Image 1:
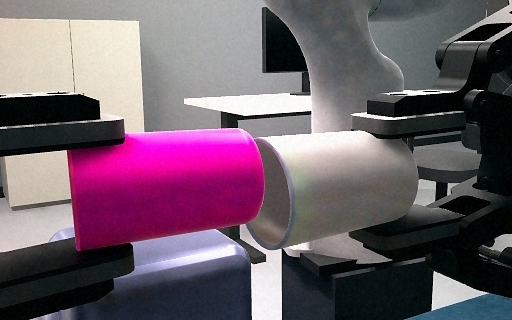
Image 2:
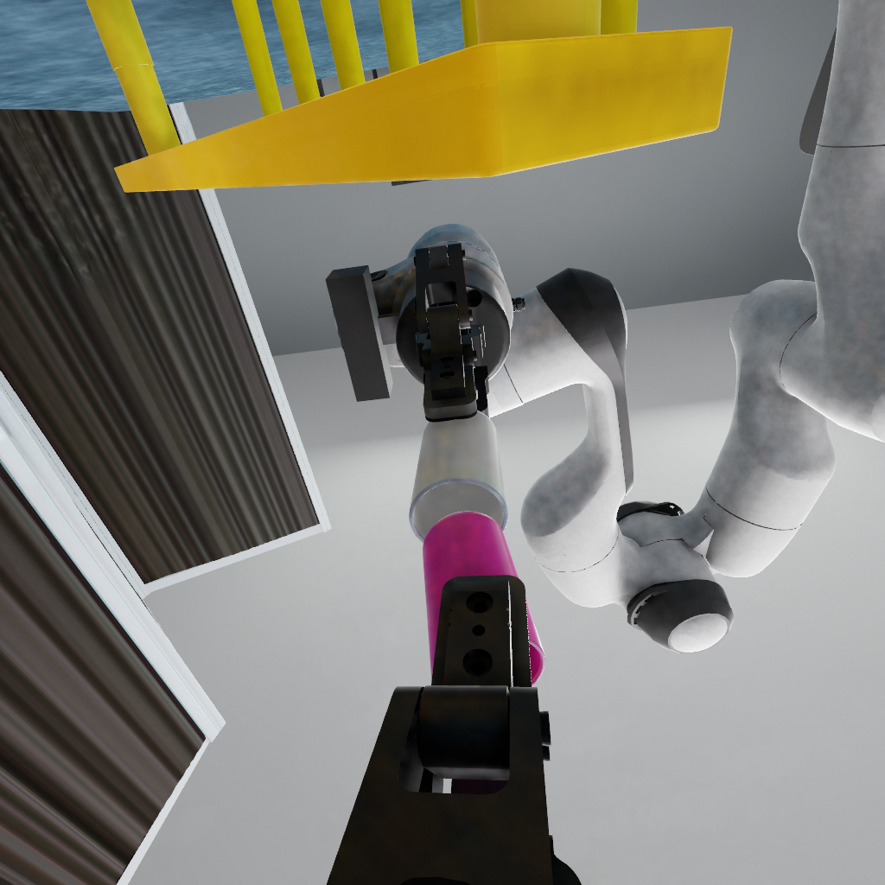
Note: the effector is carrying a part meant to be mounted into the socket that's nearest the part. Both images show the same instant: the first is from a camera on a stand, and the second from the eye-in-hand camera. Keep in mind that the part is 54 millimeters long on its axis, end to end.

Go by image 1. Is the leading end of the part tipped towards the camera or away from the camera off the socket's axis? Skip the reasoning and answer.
towards
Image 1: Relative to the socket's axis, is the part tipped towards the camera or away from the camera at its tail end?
away
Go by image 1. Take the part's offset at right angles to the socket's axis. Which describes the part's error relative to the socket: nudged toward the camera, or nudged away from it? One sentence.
It's nudged toward the camera.
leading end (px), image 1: [251, 174]
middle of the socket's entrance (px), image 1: [261, 194]
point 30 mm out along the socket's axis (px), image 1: [172, 208]
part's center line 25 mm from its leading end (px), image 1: [172, 182]
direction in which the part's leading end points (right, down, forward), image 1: [0.94, -0.09, 0.33]
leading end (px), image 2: [462, 538]
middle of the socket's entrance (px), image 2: [458, 518]
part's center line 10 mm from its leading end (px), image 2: [467, 557]
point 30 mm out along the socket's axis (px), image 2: [460, 583]
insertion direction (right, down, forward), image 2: [0.01, -0.54, 0.84]
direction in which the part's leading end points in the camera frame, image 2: [-0.15, -0.51, 0.85]
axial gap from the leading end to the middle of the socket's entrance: 3.2 mm
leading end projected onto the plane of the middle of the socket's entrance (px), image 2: [461, 532]
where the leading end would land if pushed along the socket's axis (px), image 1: [260, 173]
